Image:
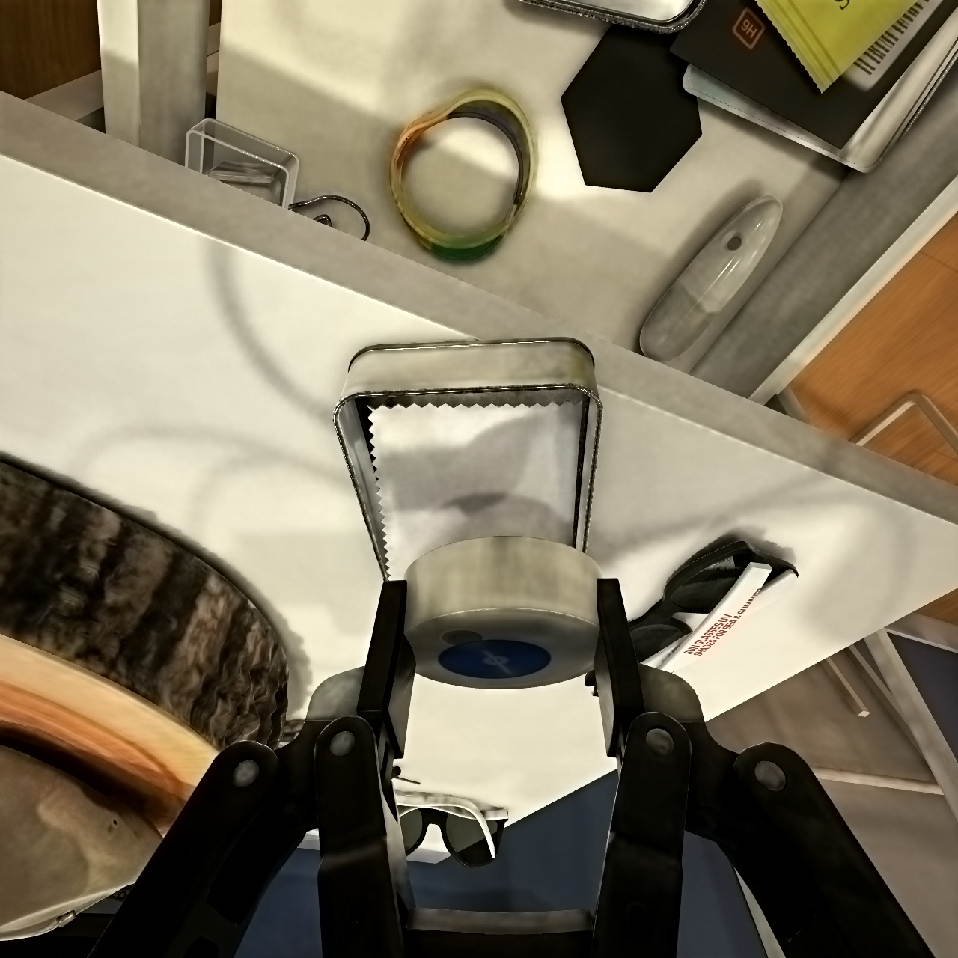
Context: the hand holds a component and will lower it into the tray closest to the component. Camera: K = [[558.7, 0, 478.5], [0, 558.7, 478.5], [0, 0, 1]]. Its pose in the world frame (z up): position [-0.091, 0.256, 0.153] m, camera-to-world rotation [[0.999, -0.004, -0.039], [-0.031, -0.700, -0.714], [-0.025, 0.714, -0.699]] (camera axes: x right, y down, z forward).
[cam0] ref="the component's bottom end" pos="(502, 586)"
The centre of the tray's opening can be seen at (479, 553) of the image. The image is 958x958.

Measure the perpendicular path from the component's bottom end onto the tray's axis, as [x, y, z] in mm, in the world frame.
[-8.3, -34.6, 0.0]
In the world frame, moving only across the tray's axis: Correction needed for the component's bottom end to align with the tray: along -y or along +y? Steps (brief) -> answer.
Move right ≈ -7.4 mm, along [1.00, -0.03, 0.00]
Move farther from the camera ≈ 34.8 mm, along [-0.03, -1.00, 0.00]
y: -7.4 × -0.03 + 34.8 × -1.0 = -34.6 mm
Final answer: -y
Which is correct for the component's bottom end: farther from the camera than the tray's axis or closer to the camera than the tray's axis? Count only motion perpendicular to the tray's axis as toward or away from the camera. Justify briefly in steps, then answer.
Leading end at (502, 586), tray at (479, 553)
Gap along the axis ≈ 37.7 mm
Pushed straight in, it lands at (501, 489)
Its miss has a component of 63.5 px closer to the camera
Scale that way ≈ 1.82 px/mm
Offset = 63.5 / 1.82 = 34.9 mm
Final answer: Closer
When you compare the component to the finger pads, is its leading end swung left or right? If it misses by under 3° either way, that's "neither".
neither
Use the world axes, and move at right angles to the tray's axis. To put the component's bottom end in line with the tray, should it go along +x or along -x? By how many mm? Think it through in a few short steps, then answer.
Move right ≈ -7.4 mm, along [1.00, -0.03, 0.00]
Move farther from the camera ≈ 34.8 mm, along [-0.03, -1.00, 0.00]
x: -7.4 × 1.0 + 34.8 × -0.03 = -8.4 mm
Final answer: -x, 8.4 mm
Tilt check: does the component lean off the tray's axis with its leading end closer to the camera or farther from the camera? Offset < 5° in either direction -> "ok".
Closer
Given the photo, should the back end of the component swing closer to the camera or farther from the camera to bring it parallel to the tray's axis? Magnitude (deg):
Closer, 6°
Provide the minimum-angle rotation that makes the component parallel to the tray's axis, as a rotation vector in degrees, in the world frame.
[-6, -1, 0]
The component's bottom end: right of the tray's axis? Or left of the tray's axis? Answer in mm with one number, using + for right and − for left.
7.4
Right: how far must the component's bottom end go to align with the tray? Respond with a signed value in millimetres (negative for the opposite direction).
-7.4
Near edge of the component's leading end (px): (505, 532)
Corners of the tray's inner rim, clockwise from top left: (329, 398), (602, 388), (571, 647), (408, 648)
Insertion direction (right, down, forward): [0.02, -0.71, 0.70]
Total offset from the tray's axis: 35.6 mm
